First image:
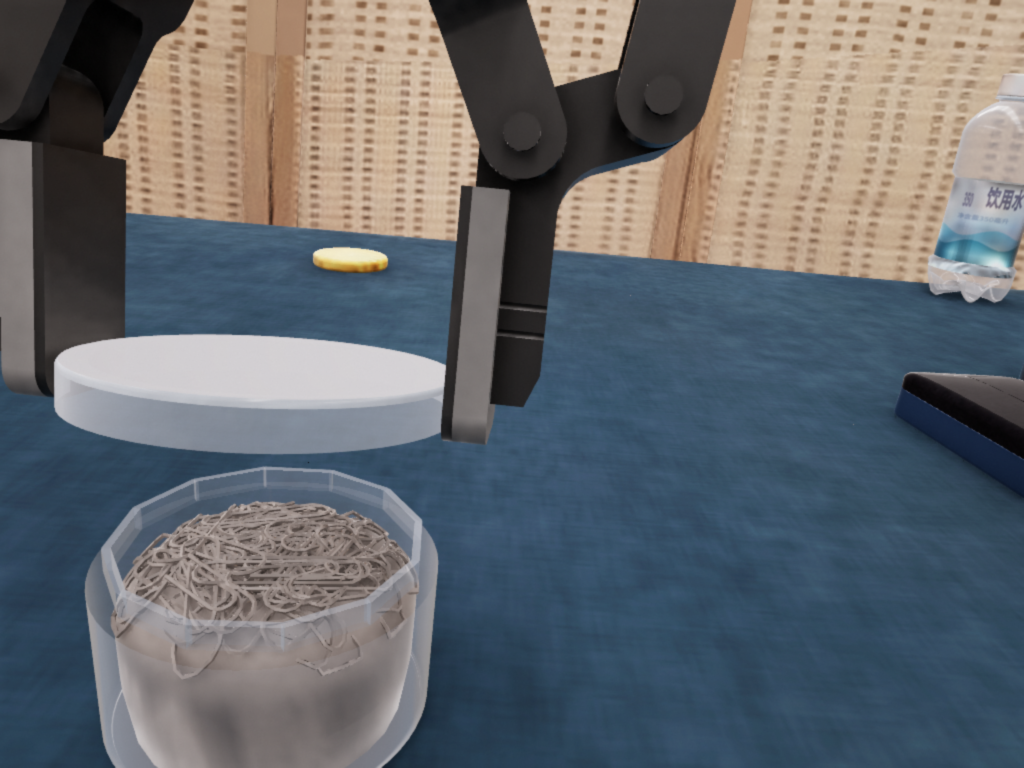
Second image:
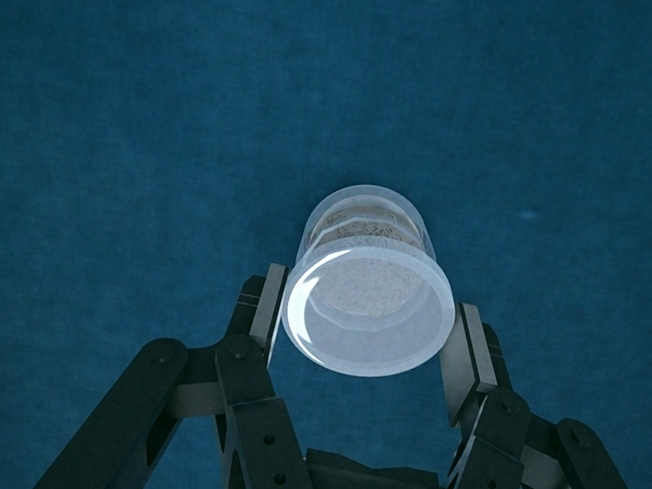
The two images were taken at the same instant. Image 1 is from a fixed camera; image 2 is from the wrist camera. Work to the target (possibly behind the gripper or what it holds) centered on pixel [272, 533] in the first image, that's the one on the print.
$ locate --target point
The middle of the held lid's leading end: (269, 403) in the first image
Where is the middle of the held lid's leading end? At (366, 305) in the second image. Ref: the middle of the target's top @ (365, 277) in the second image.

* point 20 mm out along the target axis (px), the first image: (271, 428)
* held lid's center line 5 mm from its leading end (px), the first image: (270, 373)
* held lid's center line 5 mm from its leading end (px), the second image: (366, 315)
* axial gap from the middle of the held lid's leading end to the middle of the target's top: 25.6 mm
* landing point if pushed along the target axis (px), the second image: (365, 272)
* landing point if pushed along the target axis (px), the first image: (270, 541)

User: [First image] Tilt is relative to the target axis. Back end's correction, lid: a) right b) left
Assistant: b

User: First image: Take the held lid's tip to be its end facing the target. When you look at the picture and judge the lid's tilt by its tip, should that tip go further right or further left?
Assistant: The tip should go further right.

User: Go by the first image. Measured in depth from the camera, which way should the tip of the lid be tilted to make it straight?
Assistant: Away from the camera

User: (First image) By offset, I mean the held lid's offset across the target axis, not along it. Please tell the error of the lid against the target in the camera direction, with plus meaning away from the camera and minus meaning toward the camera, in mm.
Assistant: -2.6 mm

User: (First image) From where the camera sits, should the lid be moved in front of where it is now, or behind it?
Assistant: behind

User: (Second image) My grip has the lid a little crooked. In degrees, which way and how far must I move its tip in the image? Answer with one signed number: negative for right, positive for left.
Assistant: 2.0°
